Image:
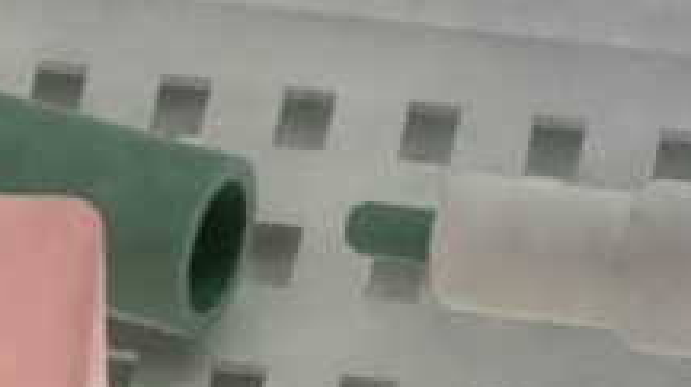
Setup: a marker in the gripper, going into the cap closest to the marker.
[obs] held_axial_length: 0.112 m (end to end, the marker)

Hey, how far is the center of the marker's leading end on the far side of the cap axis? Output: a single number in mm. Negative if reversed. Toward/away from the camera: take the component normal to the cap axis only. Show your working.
Leading end at [348, 226], cap at [217, 246]
Gap along the axis ≈ 11.9 mm
Pushed straight in, it lands at [198, 185]
Its miss has a component of 34.0 px towards the camera
Scale that way ≈ 4.78 px/mm
Offset = 34.0 / 4.78 = 7.1 mm
Answer: -7.1
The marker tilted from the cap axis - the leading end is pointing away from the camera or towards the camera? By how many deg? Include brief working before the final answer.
If it were straight, the marker would be seen about 71° from end-on
It's seen about 67° from end-on
Its rear end leans 71 - 67 = 4° towards the camera, so its leading end points away from the camera
Answer: 4 deg away
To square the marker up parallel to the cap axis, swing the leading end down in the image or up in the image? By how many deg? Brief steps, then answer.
Leading end at [348, 226]
20 mm back along its center line: [607, 259]
If it were straight, that would be at [605, 295]
The difference has a component of 35.5 px up in the image
At about 14.14 px/mm, that's 35.5 / 14.14 = 2.5 mm
Its rear end leans asin(2.5 / 20) = 7° that way, so its leading end points down in the image
Answer: 7 deg up
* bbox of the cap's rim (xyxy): [187, 179, 246, 314]
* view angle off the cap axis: 70 deg
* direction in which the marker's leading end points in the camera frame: [-0.89, -0.13, 0.44]
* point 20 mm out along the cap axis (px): [467, 315]
